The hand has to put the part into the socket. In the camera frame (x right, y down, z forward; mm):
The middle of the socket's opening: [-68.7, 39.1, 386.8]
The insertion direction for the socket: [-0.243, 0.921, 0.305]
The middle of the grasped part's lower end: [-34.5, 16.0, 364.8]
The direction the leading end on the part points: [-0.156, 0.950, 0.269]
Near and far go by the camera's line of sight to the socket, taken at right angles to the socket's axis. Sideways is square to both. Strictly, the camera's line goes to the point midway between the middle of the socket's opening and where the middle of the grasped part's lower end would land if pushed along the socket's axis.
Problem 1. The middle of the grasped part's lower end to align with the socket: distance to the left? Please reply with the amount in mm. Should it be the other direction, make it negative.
+25.5
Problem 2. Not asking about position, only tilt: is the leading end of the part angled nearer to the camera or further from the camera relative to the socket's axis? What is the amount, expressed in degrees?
Nearer, 3 deg
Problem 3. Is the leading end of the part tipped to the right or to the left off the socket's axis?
Right
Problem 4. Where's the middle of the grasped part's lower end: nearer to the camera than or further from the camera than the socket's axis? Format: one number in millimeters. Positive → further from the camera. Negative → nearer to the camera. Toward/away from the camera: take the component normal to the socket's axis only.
-14.7
